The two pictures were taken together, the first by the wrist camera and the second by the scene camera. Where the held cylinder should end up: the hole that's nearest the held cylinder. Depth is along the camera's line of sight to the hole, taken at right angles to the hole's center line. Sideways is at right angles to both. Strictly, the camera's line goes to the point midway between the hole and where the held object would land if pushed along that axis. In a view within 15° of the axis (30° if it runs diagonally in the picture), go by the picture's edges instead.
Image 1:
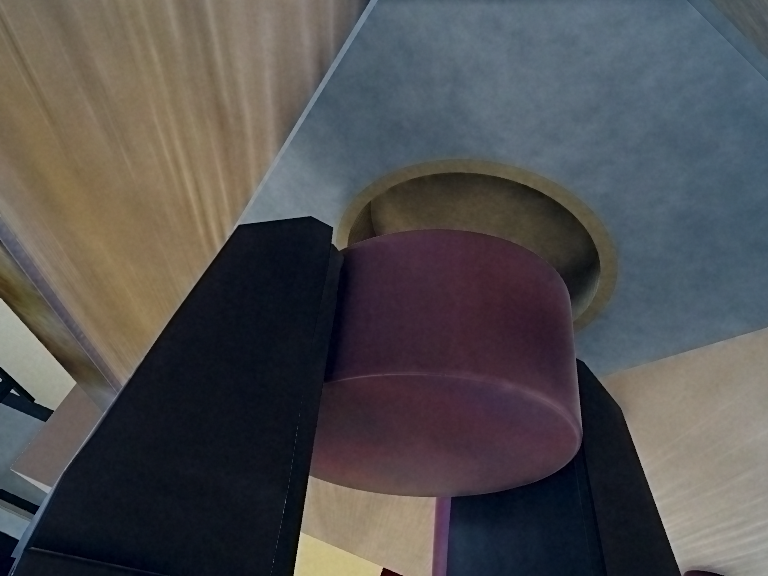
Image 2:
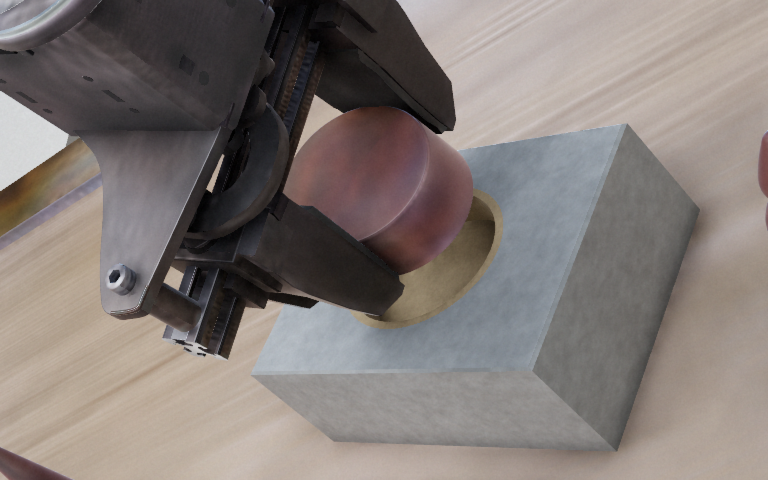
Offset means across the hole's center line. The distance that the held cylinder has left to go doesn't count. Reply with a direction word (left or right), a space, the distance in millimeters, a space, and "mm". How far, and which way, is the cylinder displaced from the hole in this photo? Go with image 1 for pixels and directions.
left 2.8 mm
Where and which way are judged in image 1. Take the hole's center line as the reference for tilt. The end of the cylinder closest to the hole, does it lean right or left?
It leans left.
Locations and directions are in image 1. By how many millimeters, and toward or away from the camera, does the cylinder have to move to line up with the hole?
3.6 mm away from the camera.
